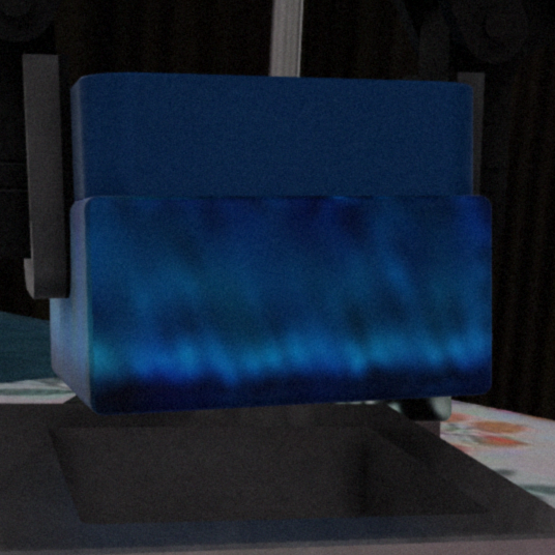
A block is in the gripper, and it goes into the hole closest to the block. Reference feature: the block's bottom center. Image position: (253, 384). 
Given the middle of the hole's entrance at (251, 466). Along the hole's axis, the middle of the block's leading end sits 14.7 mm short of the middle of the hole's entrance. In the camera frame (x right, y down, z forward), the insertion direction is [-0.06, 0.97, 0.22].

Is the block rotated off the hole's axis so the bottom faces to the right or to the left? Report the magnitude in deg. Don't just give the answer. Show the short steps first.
Bottom at (253, 384)
30 mm back along its center line: (249, 211)
If it were straight, that would be at (261, 212)
The difference has a component of 12.7 px to the left
At about 5.84 px/mm, that's 12.7 / 5.84 = 2.2 mm
Its upper end leans asin(2.2 / 30) = 4° that way, so its bottom points to the right
Final answer: right, 4°
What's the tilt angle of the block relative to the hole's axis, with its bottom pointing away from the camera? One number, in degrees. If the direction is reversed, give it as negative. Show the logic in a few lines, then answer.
If it were straight, the block would be seen about 80° from end-on
It's seen about 83° from end-on
Its upper end leans 83 - 80 = 3° further from the camera, so its bottom points nearer to the camera
Final answer: -3
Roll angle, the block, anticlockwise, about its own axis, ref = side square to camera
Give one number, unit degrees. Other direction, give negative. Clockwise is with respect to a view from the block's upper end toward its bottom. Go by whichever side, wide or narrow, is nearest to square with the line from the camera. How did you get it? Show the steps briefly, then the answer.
Across its bottom, its midline runs from (68, 393) to (422, 375)
Square to the camera, that would run from (69, 388) to (433, 380)
So it's rolled about 14° anticlockwise
Final answer: 14
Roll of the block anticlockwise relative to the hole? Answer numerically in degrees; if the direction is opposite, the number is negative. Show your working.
Across its bottom, its midline runs from (68, 393) to (422, 375)
Matched to the hole, that would run from (68, 393) to (423, 376)
So it's rolled about 1° anticlockwise
Final answer: 1
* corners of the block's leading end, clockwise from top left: (51, 375), (366, 360), (495, 395), (91, 418)
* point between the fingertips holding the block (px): (251, 278)
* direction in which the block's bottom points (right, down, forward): [0.01, 0.99, 0.17]
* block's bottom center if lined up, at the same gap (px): (254, 385)
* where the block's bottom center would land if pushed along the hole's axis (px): (250, 465)
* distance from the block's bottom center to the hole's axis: 1.0 mm
